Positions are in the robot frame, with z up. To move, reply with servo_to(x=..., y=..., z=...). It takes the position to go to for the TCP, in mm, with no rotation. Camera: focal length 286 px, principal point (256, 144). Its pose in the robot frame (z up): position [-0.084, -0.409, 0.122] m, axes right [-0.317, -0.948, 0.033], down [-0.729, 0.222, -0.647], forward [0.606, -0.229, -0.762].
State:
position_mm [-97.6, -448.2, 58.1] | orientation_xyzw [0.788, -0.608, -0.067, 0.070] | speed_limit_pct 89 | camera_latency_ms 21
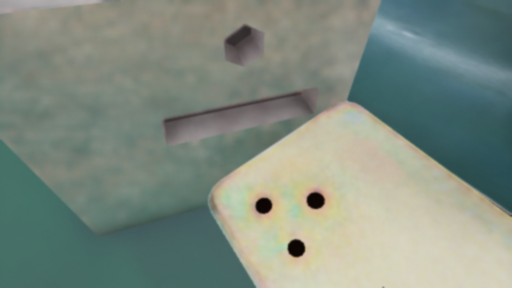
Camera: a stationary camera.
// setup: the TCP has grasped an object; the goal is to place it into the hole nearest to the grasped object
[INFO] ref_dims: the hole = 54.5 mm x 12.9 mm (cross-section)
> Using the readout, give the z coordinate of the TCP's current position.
58.1
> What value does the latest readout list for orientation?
[0.788, -0.608, -0.067, 0.070]
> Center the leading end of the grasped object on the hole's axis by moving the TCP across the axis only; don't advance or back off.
servo_to(x=-97.6, y=-445.0, z=51.1)
